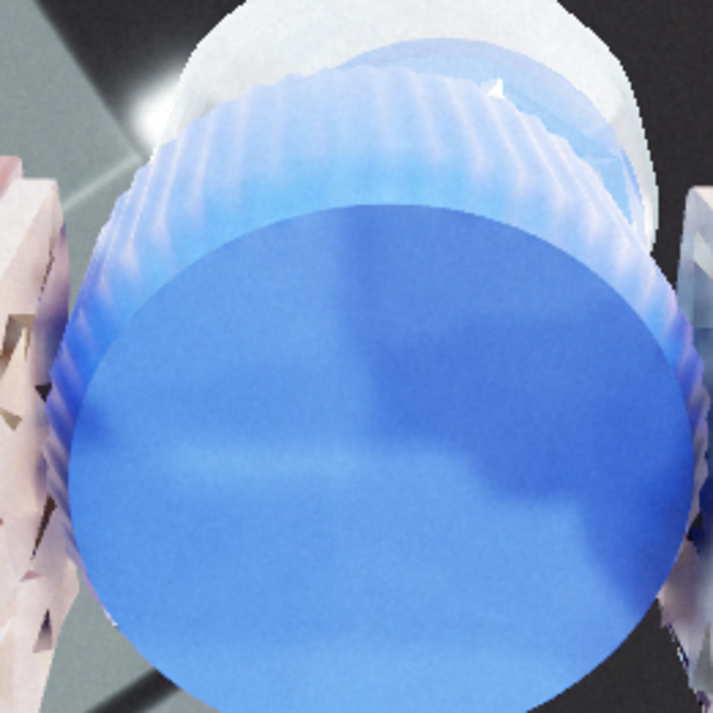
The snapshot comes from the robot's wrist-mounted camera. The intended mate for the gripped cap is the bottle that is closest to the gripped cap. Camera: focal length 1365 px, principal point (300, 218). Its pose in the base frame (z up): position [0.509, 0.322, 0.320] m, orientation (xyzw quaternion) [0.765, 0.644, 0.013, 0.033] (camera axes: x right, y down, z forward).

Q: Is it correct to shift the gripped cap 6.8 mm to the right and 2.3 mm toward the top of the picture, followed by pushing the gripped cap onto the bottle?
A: No. Tilt the gripped cap's back end 17° toward the top of the picture, pivoting on its leading end. Then make that move, and guide it straight on.

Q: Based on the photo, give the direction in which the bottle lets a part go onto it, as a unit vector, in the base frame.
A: [0.00, 0.00, -1.00]

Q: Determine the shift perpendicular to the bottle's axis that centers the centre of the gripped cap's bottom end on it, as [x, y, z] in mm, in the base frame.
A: [-1.1, 7.1, 0.0]

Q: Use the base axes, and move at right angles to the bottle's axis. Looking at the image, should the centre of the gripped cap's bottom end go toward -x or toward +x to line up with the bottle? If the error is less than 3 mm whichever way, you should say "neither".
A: neither

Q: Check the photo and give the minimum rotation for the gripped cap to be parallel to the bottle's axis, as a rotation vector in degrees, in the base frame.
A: [-1, -17, 0]
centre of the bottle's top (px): (459, 263)
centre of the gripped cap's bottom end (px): (362, 337)
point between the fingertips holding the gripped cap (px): (366, 381)
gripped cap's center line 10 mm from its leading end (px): (373, 428)
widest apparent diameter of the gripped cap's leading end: 560 px
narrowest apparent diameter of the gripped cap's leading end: 504 px
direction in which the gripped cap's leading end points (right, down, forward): [-0.01, -0.35, 0.94]
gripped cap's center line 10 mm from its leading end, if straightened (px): (367, 369)
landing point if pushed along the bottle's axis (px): (356, 298)
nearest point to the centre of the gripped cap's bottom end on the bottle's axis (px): (487, 294)
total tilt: 17°
